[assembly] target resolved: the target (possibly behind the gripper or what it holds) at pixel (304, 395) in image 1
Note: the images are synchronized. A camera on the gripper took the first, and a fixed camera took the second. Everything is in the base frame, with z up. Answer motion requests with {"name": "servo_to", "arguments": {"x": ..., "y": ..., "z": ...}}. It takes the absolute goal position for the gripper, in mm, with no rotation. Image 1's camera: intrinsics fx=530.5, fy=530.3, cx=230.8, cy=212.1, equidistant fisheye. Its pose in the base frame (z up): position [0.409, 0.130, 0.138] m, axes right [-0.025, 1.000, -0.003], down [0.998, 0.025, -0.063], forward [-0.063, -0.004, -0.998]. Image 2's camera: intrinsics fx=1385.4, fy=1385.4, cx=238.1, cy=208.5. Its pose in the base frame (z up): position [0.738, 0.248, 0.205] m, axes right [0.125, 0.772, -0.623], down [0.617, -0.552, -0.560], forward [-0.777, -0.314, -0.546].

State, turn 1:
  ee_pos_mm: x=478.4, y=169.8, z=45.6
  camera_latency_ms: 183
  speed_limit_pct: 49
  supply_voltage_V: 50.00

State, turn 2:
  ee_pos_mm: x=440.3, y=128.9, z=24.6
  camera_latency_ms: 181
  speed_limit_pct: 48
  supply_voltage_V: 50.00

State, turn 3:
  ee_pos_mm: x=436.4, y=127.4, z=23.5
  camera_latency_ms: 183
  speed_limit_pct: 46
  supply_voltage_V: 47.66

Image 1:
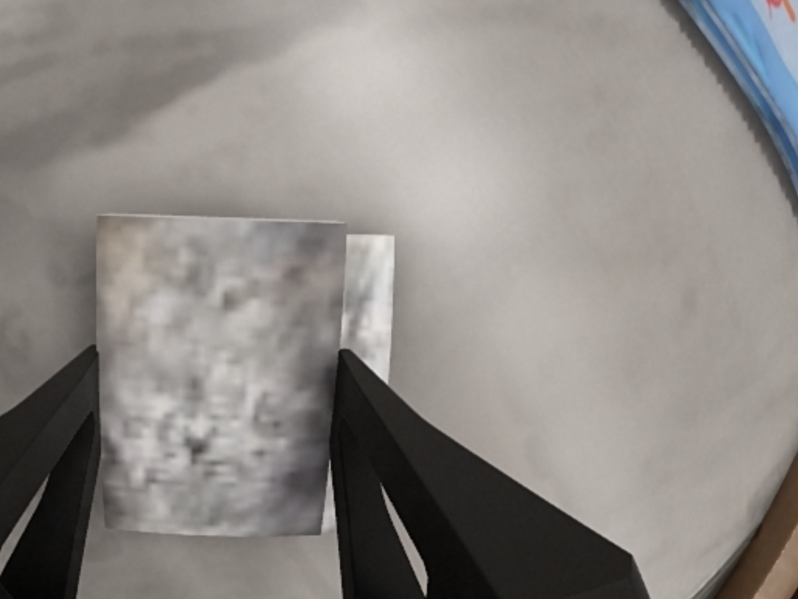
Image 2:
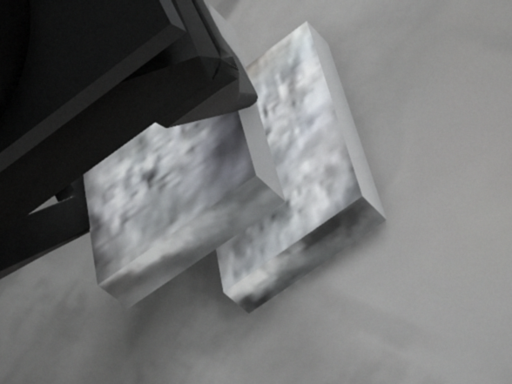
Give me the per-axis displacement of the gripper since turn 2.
x=-3.9, y=-1.5, z=-1.1
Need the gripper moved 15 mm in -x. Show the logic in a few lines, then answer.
Now at x=436.4, y=127.4, z=23.5
Move by x=-15.0, y=0.0, z=0.0
x: 436.4 - 15.0 = 421.4
y: 127.4 + 0.0 = 127.4
z: 23.5 + 0.0 = 23.5
=> {"name": "servo_to", "arguments": {"x": 421.4, "y": 127.4, "z": 23.5}}
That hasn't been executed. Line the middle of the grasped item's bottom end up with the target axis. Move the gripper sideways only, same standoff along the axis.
{"name": "servo_to", "arguments": {"x": 443.1, "y": 148.9, "z": 23.5}}
